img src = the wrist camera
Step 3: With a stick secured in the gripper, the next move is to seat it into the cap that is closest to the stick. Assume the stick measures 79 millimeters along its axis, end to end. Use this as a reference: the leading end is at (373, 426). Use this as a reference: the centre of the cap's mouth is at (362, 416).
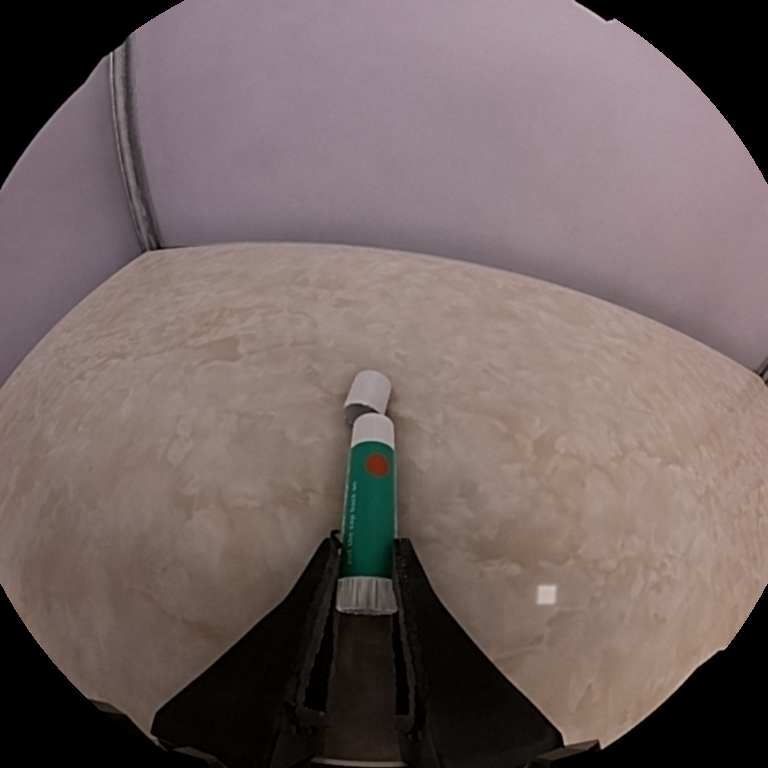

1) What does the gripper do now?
Tilt the stick's tail end 10° left and 9° away from the camera, pivoting on its leading end. Move the stick 6 mm left and 3 mm away from the camera. Then push it straight in.
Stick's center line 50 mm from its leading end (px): (369, 531)
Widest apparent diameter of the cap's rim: 39 px
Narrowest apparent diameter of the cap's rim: 22 px
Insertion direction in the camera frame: [0.22, -0.71, 0.67]
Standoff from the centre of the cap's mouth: 5 mm
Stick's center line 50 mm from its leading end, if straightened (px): (341, 532)
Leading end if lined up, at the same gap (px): (359, 425)
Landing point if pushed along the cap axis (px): (376, 417)
